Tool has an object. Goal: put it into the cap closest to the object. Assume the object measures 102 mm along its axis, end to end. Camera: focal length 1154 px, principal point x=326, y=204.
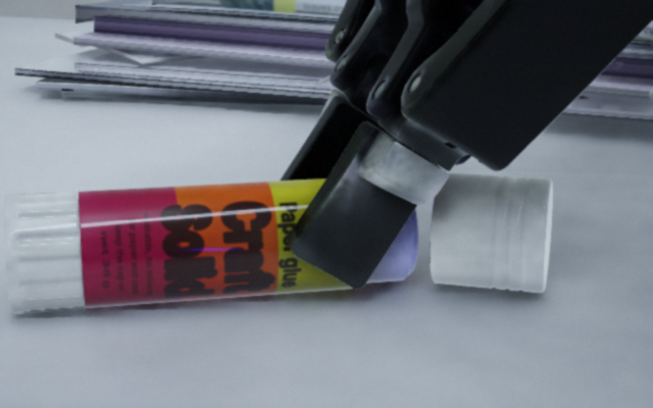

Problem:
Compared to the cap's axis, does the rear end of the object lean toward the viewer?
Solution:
yes
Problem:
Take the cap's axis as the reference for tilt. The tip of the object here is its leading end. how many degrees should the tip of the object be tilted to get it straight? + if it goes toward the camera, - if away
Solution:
+25°
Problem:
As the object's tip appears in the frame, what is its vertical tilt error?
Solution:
Tip tilted up
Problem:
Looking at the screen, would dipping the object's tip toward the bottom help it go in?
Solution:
Yes
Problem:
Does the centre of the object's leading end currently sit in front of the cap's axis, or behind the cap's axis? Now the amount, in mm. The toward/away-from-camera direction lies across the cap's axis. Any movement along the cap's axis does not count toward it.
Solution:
behind, 2 mm
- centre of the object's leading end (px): x=406, y=229
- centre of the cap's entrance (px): x=438, y=227
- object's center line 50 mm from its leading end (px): x=218, y=241
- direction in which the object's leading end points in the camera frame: [0.98, -0.06, 0.20]
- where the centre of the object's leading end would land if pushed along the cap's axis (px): x=439, y=231
